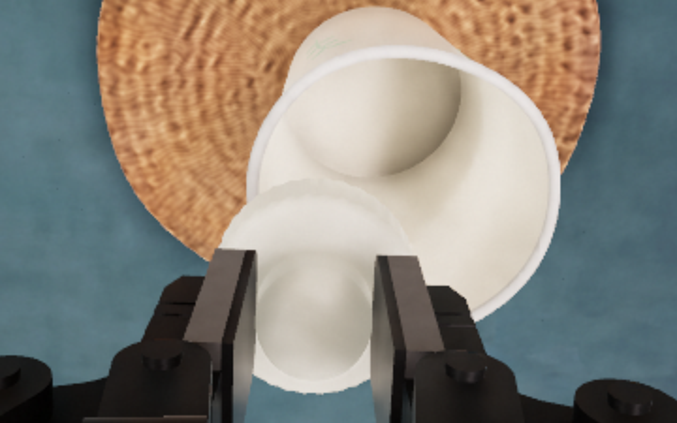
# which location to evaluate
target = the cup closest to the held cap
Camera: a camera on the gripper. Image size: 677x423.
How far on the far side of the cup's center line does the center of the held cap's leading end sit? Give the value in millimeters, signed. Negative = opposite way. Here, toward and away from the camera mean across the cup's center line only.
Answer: -5.0
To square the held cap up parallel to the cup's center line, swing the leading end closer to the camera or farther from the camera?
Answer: Closer
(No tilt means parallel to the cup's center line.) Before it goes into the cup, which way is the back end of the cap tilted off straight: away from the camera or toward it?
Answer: The back end is tilted 12° toward the camera.
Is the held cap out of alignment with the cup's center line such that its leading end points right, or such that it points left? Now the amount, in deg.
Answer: Right, 1 deg
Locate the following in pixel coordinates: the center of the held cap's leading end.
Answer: x=315, y=275
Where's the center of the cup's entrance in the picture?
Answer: x=403, y=202
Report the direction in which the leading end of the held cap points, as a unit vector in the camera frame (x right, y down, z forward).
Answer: [0.01, -0.18, 0.98]
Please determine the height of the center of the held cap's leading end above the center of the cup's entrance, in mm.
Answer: 34.7 mm
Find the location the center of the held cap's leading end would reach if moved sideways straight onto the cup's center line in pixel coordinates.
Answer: x=426, y=275
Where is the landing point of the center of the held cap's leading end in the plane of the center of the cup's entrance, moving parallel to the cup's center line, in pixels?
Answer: x=308, y=201
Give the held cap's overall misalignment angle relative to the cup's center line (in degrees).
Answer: 12 deg
